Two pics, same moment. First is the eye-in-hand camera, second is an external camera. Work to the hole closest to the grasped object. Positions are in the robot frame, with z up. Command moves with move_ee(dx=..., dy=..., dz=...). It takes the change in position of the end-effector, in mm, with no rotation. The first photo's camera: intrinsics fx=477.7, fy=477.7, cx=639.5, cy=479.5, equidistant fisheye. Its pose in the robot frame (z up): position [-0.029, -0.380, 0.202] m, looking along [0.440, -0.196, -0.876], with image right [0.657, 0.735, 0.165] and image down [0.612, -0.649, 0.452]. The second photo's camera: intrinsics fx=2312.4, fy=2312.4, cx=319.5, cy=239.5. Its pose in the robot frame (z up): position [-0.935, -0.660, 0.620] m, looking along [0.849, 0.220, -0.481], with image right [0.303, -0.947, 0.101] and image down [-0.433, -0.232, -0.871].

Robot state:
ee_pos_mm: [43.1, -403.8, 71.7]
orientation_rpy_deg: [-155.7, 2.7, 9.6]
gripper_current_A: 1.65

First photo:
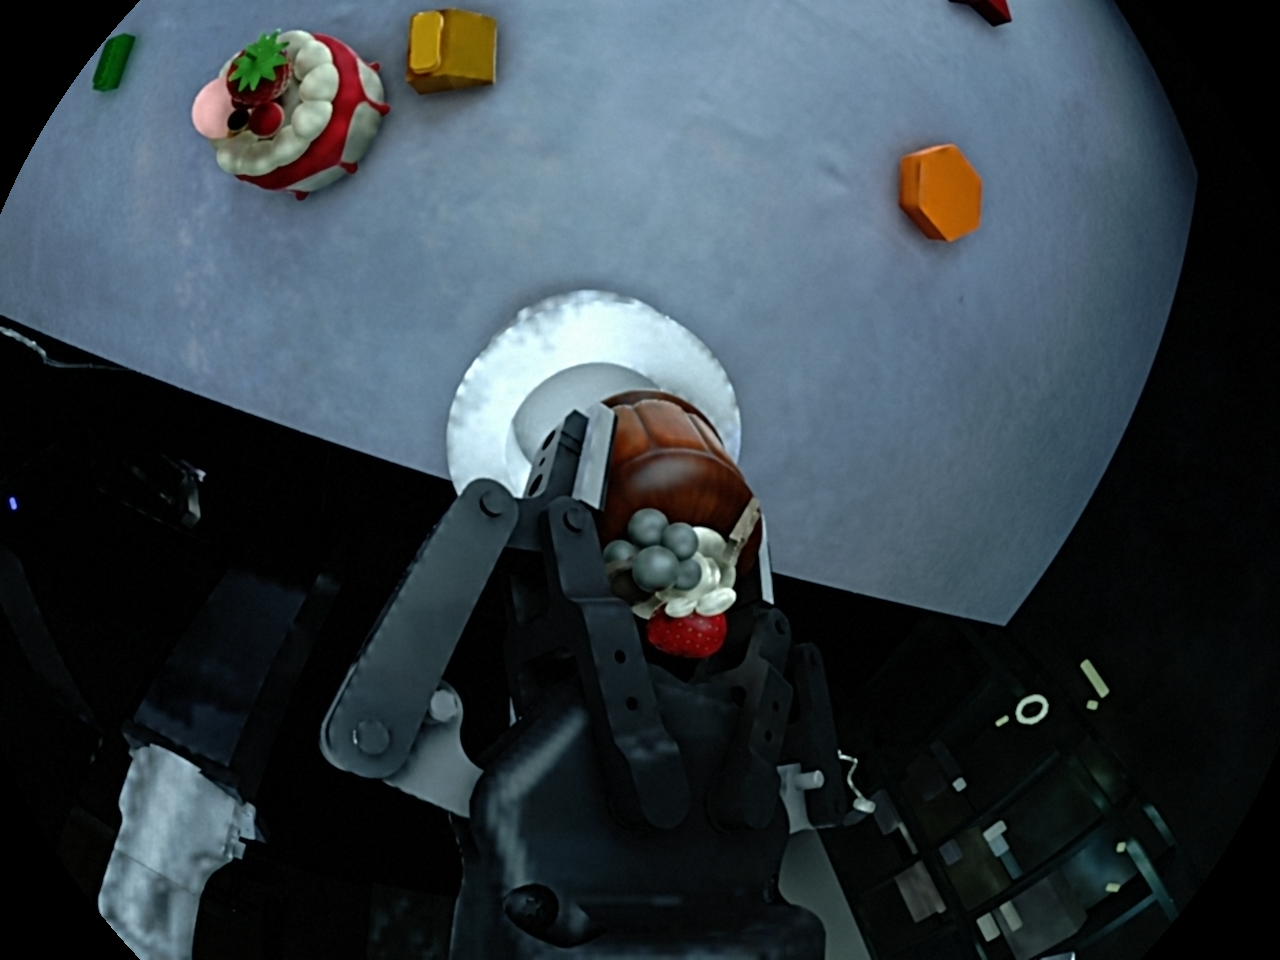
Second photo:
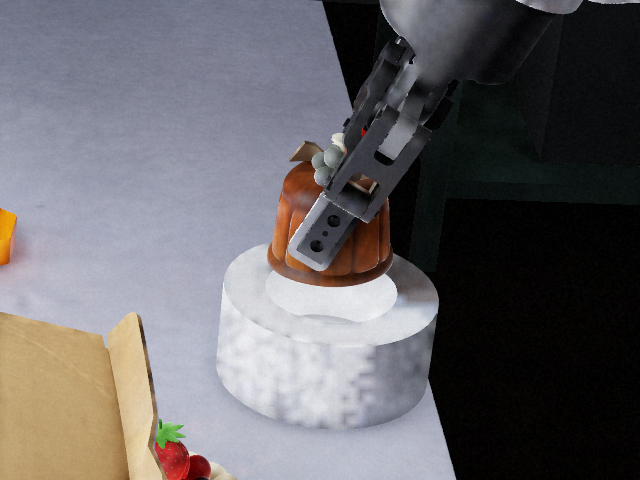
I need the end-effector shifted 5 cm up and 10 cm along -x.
move_ee(dx=-100.0, dy=0.0, dz=50.0)
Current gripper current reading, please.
1.65 A
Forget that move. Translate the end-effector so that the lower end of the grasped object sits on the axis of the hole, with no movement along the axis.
move_ee(dx=-14.2, dy=-6.1, dz=0.0)
